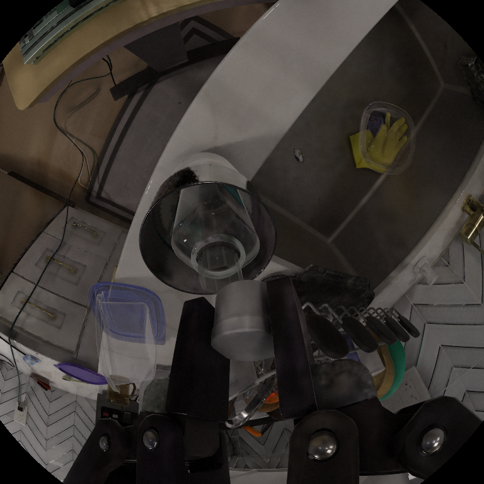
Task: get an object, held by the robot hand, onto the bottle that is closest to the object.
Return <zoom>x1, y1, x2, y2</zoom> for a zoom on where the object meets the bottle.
<zoom>180, 210, 330, 360</zoom>
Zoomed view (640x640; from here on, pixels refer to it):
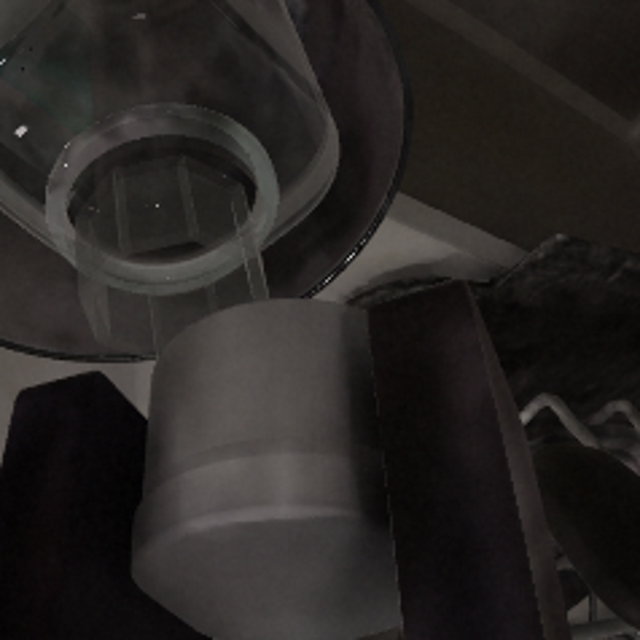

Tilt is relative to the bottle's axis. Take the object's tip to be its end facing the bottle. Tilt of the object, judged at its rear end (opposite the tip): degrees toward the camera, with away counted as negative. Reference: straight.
2°

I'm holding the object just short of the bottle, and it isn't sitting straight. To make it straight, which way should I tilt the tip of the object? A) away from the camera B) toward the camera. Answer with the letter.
B

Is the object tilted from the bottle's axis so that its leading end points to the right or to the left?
Right

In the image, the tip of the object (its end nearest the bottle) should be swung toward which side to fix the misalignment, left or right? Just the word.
left

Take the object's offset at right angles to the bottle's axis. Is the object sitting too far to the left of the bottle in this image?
No

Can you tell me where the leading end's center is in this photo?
x=288, y=389

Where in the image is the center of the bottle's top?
x=176, y=301

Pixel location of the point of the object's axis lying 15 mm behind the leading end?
x=292, y=546

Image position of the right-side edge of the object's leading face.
x=426, y=378

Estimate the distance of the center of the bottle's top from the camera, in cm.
8.2 cm

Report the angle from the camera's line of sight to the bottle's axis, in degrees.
47°

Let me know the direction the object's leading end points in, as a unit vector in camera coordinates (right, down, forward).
[0.00, -0.59, 0.81]

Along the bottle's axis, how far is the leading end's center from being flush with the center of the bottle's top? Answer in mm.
11.8 mm

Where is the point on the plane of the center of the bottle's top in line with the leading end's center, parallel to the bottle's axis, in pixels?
x=263, y=289

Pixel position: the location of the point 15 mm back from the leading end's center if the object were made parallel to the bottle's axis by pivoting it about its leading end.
x=328, y=544

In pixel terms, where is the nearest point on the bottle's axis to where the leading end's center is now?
x=192, y=403

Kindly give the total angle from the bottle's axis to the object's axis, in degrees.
10°
